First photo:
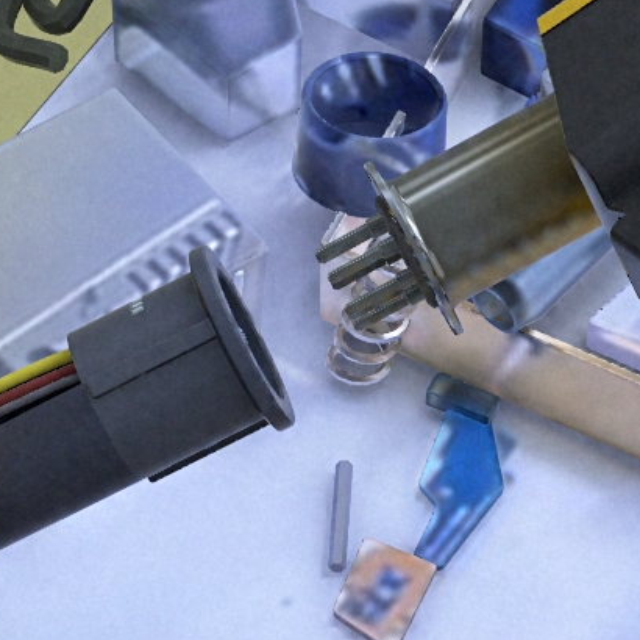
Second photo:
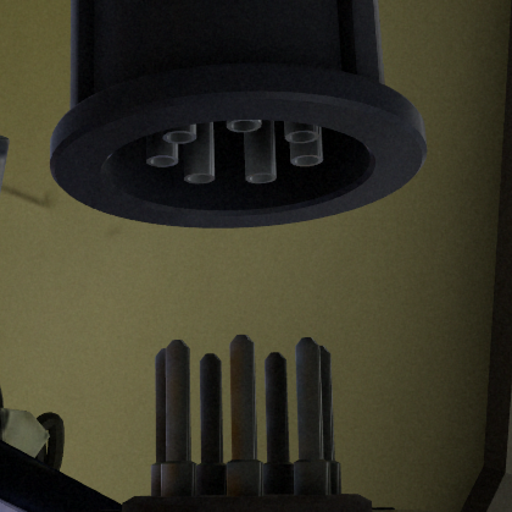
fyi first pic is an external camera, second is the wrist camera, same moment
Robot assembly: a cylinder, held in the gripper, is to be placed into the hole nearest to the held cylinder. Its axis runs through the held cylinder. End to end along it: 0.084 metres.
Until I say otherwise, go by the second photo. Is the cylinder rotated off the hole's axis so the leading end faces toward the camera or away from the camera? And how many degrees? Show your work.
If it were straight, the cylinder would be seen about 79° from end-on
It's seen about 83° from end-on
Its rear end leans 83 - 79 = 4° away from the camera, so its leading end points toward the camera
Answer: toward, 4°
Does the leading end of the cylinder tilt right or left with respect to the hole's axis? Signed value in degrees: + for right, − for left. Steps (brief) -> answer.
Leading end at [242, 345]
10 mm back along its center line: [245, 478]
If it were straight, that would be at [246, 477]
The difference has a component of 1.2 px left
At about 13.4 px/mm, that's 1.2 / 13.4 = 0.1 mm
Its rear end leans asin(0.1 / 10) = 1° that way, so its leading end points right
Answer: 1
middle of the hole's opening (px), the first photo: [249, 333]
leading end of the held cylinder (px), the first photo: [334, 291]
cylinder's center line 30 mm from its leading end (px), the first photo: [513, 193]
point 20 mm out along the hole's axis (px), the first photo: [370, 273]
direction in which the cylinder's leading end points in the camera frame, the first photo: [-0.88, 0.48, 0.02]
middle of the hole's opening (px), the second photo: [237, 172]
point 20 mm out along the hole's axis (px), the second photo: [245, 422]
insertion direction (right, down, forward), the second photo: [-0.01, -0.96, 0.28]
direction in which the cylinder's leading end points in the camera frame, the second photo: [-0.01, -0.98, 0.20]
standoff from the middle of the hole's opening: 14.1 mm
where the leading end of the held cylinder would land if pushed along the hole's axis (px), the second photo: [236, 173]
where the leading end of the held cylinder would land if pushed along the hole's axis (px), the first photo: [249, 333]
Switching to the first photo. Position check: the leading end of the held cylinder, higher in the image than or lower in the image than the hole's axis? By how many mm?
0.0 mm
